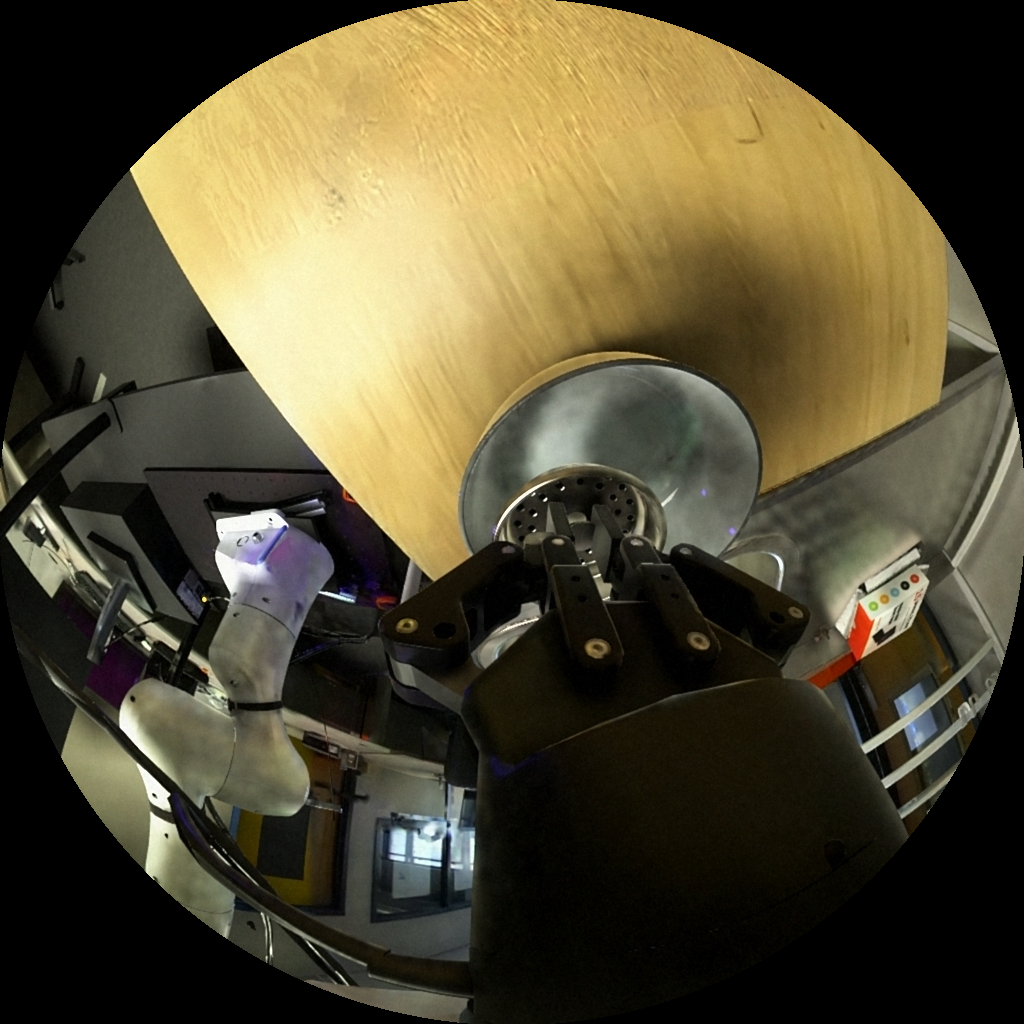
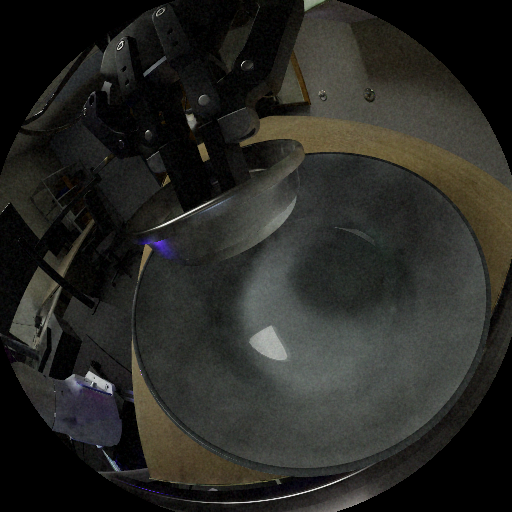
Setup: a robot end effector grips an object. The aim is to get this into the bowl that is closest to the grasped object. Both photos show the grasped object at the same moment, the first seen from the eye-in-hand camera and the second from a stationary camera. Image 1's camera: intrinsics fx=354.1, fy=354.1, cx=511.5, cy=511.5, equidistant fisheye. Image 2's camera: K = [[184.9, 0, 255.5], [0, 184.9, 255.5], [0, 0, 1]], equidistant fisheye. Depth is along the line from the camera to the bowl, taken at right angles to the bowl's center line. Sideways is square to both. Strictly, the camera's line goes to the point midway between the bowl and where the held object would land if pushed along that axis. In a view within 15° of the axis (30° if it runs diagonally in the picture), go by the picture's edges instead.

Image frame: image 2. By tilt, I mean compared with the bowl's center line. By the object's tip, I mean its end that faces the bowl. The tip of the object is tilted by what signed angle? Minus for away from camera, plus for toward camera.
+5.3°
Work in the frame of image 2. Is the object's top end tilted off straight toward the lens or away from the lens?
Away from the lens, 5.3 degrees.
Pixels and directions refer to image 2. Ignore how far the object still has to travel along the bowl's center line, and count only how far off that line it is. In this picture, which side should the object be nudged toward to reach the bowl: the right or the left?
It should be nudged toward the right.
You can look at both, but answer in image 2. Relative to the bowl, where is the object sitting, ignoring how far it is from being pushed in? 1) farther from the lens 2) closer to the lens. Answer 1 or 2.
1
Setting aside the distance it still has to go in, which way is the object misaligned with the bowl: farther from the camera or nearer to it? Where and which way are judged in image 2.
Farther
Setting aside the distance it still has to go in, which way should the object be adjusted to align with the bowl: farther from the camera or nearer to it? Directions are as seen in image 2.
Nearer
